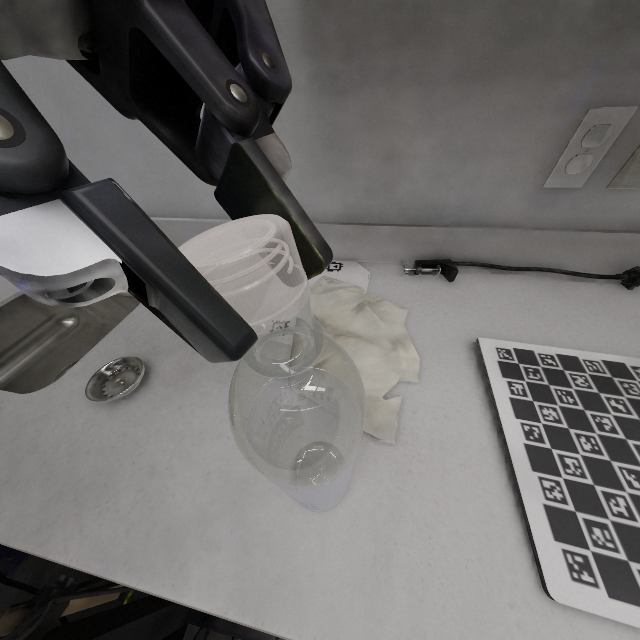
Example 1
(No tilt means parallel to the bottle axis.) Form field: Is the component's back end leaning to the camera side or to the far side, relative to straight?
The back end leans 7° to the far side.
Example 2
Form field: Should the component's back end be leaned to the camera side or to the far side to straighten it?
The back end should be leaned 7° to the camera side.
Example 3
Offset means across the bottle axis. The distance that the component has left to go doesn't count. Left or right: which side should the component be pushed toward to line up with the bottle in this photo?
right
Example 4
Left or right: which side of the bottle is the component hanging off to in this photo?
left
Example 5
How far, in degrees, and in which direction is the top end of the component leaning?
8° to the left
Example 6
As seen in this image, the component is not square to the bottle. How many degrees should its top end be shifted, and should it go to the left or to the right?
8 degrees, to the right
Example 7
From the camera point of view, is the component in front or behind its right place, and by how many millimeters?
In front, 1.1 mm
